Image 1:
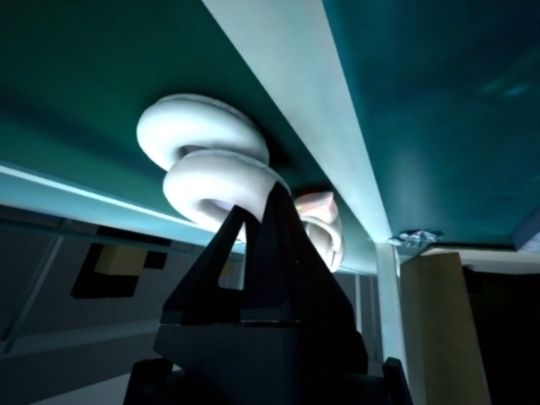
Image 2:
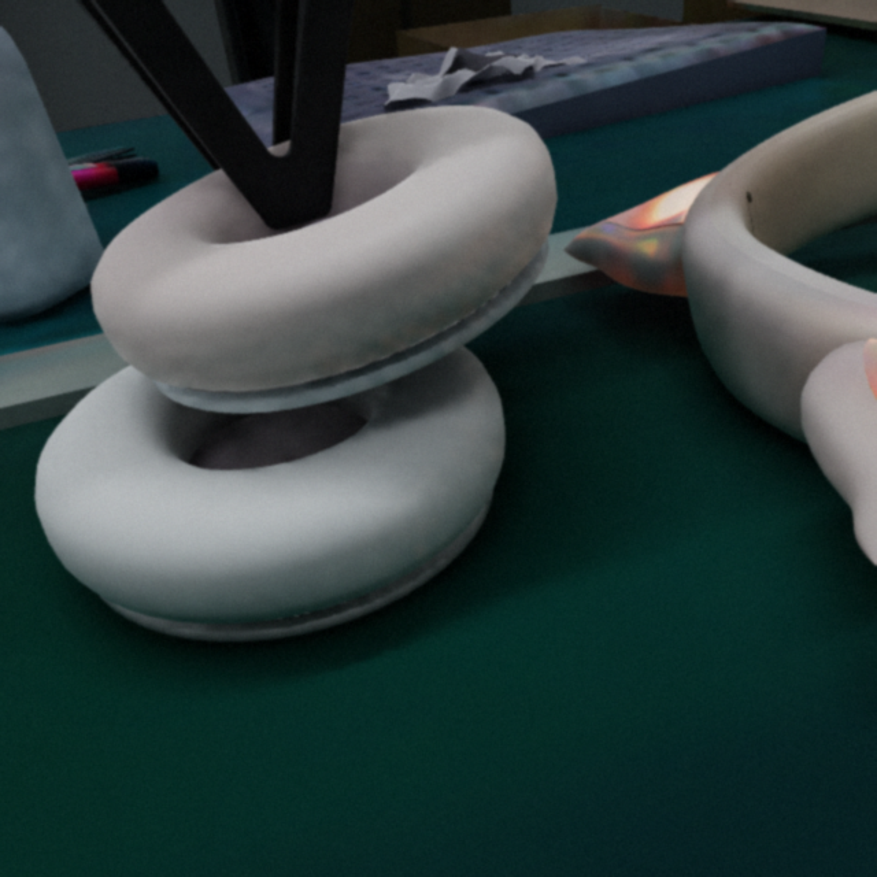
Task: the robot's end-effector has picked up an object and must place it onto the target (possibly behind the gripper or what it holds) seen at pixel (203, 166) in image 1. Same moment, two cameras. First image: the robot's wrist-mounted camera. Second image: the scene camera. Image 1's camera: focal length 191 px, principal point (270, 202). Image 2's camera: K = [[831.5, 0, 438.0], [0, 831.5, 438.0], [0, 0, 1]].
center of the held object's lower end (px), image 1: (236, 189)
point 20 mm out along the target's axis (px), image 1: (197, 190)
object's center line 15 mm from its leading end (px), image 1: (230, 205)
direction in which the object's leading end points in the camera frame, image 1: [0.20, -0.86, 0.47]
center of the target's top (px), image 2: (263, 396)
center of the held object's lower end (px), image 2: (347, 294)
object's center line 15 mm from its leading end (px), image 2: (323, 230)
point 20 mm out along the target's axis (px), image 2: (241, 304)
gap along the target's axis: 11.1 mm
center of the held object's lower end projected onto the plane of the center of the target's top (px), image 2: (355, 341)
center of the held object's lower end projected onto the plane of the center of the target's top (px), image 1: (238, 176)

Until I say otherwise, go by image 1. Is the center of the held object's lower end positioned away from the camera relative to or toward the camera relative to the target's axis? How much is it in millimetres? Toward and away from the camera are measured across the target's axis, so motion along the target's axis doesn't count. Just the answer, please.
2.0 mm away

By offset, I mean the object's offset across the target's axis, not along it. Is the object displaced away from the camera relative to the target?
Yes

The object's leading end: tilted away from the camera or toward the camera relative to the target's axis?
away

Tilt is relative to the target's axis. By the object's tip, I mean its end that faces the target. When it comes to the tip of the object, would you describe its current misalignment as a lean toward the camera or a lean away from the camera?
Away

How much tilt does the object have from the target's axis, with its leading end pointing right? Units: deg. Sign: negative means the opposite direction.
7

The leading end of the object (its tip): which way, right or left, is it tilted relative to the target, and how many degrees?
Right, 7°

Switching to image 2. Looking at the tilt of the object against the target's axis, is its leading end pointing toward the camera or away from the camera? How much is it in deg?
0°

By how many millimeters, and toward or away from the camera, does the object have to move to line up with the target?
17.7 mm toward the camera.

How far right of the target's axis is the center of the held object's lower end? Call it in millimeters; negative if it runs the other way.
21.2

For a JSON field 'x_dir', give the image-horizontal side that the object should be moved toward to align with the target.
left
